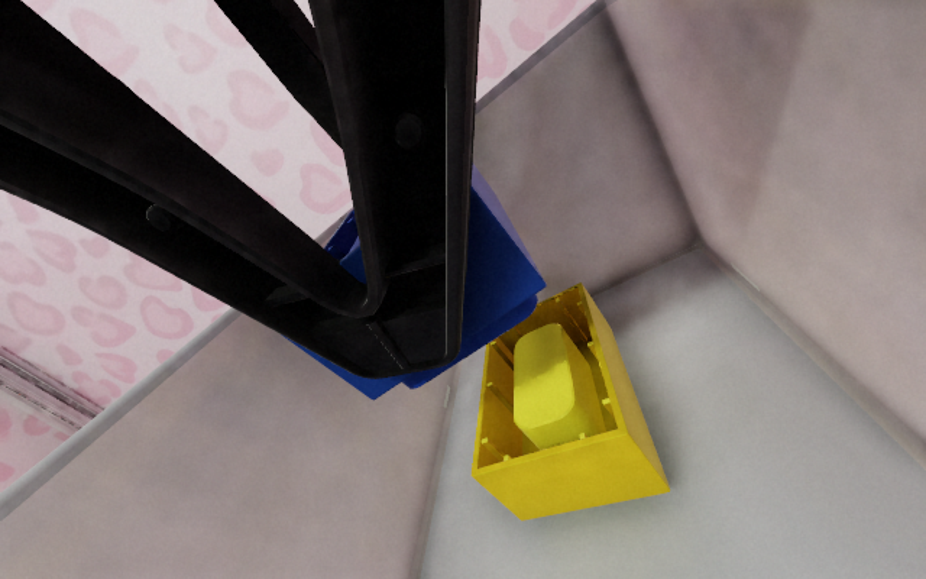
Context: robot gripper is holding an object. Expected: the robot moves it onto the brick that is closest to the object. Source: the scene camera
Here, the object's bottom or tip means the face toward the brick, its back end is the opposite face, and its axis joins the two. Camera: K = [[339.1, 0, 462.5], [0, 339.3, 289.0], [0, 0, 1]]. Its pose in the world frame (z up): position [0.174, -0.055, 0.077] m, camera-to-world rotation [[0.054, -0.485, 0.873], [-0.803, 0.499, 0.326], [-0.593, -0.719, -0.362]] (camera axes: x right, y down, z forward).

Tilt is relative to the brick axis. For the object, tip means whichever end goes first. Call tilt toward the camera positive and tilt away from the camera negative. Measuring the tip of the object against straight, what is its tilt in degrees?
-4°

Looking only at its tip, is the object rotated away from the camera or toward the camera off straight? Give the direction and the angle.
Away from the camera, 4°

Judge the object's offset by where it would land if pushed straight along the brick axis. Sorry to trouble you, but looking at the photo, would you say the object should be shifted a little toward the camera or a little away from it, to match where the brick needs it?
away

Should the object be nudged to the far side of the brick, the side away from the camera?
Yes

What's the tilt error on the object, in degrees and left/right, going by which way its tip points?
3° right

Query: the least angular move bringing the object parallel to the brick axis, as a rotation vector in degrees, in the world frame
[1, 5, 0]

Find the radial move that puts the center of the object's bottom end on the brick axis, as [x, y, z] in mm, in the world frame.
[1.5, -1.6, 0.0]

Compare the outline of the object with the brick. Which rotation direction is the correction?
Clockwise

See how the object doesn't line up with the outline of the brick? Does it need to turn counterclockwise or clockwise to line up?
clockwise

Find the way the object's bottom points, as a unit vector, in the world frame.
[0.09, -0.02, -1.00]

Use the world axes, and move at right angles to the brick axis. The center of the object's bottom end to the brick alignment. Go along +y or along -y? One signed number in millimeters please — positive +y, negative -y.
-2

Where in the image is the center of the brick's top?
(535, 363)

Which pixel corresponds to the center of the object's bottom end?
(462, 287)

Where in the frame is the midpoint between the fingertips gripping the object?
(428, 263)

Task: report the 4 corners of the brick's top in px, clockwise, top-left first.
(487, 327), (581, 280), (629, 434), (469, 478)

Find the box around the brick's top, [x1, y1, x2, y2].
[469, 280, 629, 478]

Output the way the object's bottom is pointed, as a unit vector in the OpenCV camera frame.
[0.62, 0.66, 0.43]

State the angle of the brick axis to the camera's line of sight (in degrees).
52°

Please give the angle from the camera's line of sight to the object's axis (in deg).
65°

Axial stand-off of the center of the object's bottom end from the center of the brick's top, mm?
27 mm

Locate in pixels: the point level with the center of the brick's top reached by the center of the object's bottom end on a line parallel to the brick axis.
(530, 370)

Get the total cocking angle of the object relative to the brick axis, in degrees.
5°
